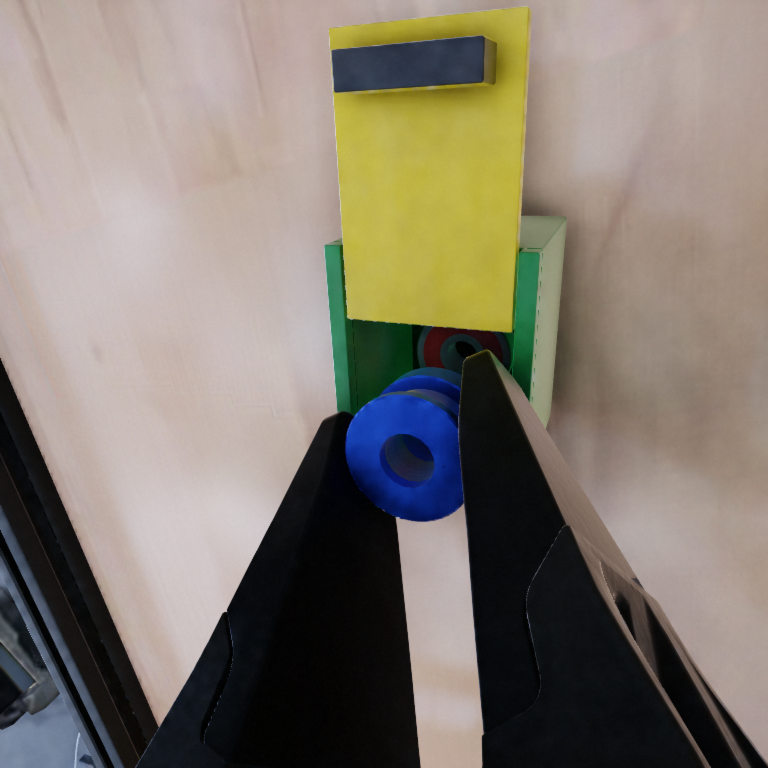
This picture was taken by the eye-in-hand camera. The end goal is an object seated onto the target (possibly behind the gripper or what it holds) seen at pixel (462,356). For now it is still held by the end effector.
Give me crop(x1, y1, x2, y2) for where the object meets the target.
crop(260, 290, 570, 600)
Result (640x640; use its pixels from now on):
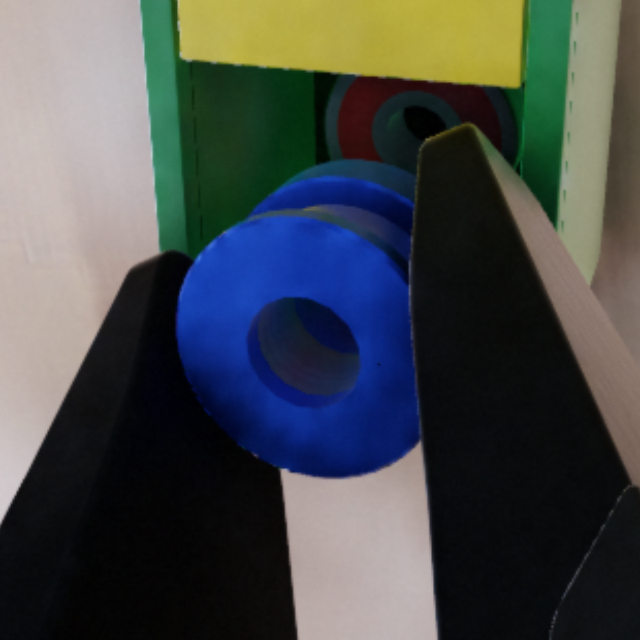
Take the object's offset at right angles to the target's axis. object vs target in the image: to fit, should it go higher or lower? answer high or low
high
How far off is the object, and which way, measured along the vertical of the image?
3 mm toward the bottom
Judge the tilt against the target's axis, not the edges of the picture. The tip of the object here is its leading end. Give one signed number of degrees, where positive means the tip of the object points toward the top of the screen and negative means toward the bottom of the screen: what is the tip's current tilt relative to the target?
-5
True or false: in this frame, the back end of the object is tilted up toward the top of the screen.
True
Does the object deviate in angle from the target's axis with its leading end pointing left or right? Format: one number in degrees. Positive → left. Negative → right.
-1
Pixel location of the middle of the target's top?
[417, 136]
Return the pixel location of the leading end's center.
[366, 278]
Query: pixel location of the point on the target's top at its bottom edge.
[411, 226]
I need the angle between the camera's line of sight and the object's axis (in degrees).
29°
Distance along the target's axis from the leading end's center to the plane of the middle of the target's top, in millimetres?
23 mm
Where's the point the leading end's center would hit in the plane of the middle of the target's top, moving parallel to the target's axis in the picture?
[436, 172]
